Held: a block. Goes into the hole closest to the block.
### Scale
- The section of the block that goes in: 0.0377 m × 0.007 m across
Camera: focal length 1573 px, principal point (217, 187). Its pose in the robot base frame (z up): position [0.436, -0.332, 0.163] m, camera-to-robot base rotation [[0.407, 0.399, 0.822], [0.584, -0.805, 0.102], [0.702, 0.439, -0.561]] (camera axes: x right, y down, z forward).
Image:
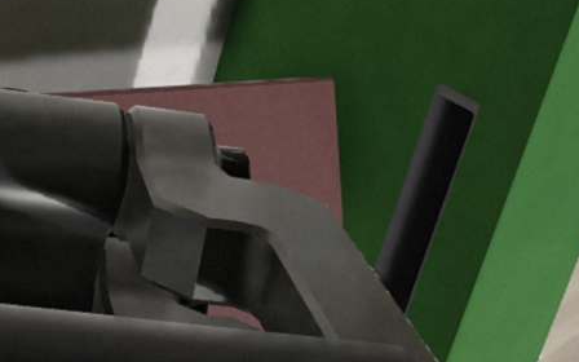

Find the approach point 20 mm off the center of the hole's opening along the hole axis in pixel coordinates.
(340, 231)
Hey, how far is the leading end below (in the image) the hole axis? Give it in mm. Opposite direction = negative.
-5.8
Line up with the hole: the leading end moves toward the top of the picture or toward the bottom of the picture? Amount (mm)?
5.8 mm down
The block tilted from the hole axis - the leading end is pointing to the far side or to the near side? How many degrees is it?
0 degrees
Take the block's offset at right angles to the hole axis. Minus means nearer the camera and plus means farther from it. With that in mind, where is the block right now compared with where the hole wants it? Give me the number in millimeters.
+4.9 mm
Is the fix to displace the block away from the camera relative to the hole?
No
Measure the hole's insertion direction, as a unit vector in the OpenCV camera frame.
[0.66, -0.12, 0.74]
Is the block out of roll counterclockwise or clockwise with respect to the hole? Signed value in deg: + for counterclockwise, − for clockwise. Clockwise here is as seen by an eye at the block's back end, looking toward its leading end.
25
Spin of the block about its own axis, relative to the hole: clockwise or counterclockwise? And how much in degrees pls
25 degrees counterclockwise
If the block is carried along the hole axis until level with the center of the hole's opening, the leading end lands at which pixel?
(385, 183)
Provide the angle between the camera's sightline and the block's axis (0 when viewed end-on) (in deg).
38
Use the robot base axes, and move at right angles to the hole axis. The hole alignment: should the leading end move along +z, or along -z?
+z
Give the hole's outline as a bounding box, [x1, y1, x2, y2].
[363, 92, 475, 329]
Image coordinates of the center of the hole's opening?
(417, 213)
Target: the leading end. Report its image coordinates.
(324, 195)
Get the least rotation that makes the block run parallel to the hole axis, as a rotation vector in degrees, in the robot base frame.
[0, 0, 0]
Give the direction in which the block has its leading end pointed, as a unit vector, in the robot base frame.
[0.83, 0.56, 0.00]
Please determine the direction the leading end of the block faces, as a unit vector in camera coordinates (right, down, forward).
[0.66, -0.12, 0.74]
